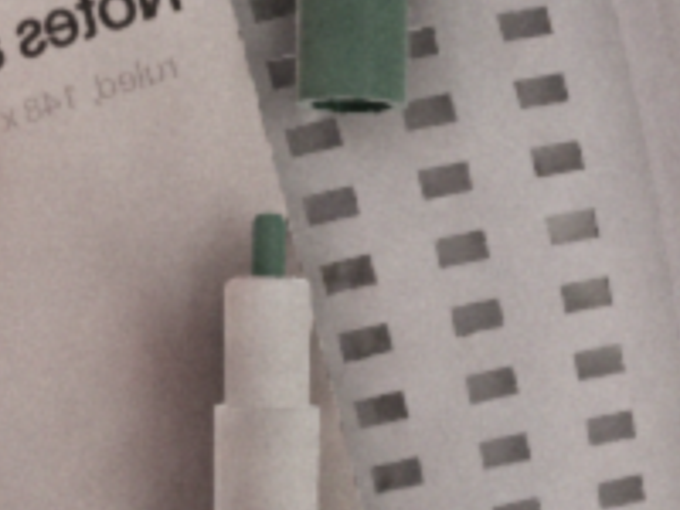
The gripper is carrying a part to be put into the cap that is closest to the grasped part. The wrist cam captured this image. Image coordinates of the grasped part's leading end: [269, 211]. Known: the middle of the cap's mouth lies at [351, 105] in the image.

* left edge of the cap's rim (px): [309, 104]
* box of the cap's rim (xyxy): [310, 99, 393, 111]
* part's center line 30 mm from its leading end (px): [266, 464]
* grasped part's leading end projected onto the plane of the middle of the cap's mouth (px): [271, 92]
